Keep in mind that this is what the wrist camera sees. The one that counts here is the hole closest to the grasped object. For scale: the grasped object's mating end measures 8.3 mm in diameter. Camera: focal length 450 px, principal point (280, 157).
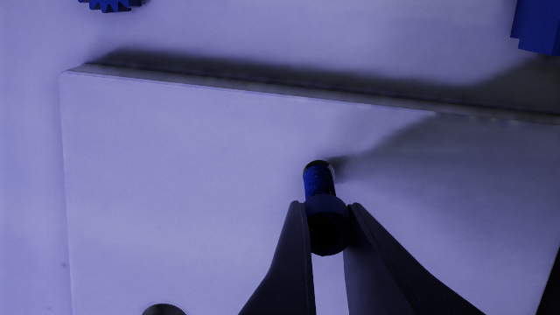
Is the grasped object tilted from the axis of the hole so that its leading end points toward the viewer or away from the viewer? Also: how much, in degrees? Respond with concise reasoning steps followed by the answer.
If it were straight, the grasped object would be seen about 22° from end-on
It's seen about 29° from end-on
Its back end leans 29 - 22 = 7° away from the viewer, so its leading end points toward the viewer
=> 7° toward

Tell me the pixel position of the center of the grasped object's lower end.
(317, 176)

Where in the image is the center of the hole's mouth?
(318, 174)

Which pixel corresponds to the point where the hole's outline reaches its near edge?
(316, 160)

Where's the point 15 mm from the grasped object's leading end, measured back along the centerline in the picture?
(321, 204)

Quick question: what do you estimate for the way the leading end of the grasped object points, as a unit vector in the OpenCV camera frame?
[0.02, -0.44, 0.90]

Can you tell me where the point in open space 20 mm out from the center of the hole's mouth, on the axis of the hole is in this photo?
(322, 204)

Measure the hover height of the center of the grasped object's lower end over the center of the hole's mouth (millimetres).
1.4

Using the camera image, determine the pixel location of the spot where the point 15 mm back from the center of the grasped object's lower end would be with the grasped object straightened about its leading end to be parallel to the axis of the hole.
(320, 198)

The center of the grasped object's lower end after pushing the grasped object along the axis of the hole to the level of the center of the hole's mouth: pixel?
(317, 174)
